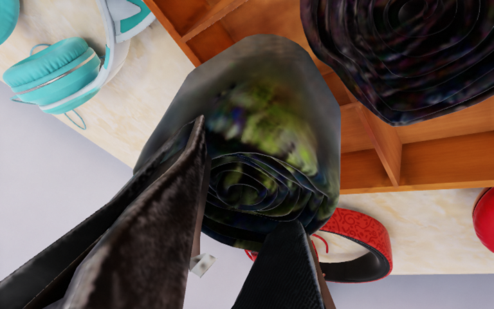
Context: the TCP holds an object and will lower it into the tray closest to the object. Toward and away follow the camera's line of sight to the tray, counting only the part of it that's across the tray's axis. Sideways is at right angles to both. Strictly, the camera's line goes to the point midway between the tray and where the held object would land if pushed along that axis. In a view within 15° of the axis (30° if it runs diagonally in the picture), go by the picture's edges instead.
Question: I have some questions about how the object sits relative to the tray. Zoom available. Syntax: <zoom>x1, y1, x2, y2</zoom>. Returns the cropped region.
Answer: <zoom>110, 0, 410, 300</zoom>
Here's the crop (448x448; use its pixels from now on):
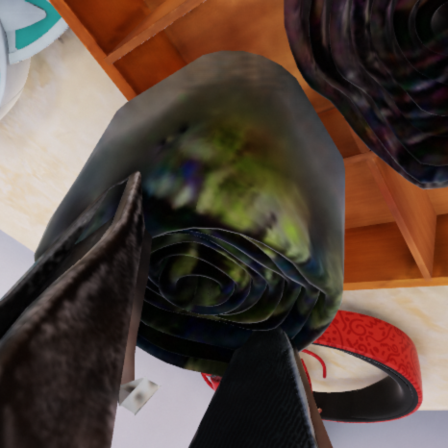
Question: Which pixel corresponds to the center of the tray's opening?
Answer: x=231, y=106
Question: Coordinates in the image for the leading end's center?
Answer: x=225, y=163
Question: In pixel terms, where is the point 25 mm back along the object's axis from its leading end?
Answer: x=213, y=211
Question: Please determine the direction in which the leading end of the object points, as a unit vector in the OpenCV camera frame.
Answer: [0.21, -0.76, 0.62]
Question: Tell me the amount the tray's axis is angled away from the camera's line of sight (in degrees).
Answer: 39
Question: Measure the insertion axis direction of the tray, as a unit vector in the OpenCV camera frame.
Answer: [0.37, -0.73, 0.57]
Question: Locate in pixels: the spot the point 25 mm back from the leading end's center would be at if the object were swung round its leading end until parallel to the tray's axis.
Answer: x=201, y=209
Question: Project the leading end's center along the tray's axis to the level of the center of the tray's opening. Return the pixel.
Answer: x=251, y=114
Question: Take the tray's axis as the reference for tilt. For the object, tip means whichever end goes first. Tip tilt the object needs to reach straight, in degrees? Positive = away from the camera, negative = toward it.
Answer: -4°
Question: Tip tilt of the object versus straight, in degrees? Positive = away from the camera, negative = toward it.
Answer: +4°
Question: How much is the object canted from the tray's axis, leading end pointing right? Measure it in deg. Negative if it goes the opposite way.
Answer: -9
